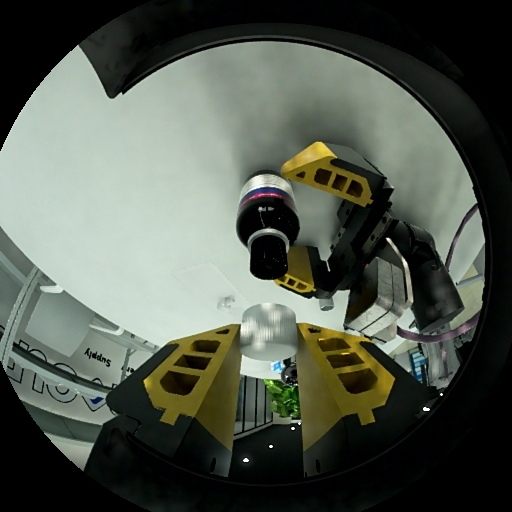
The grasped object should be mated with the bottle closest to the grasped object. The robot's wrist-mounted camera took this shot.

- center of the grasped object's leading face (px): (268, 317)
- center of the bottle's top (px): (268, 269)
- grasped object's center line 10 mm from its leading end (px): (268, 335)
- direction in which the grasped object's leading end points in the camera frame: [0.05, -0.66, 0.75]
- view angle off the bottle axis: 53 degrees
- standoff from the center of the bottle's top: 31 mm
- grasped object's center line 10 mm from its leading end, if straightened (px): (269, 336)
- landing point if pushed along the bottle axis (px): (268, 270)
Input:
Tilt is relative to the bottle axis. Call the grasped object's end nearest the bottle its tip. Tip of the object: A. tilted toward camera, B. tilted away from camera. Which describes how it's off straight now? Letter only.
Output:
B
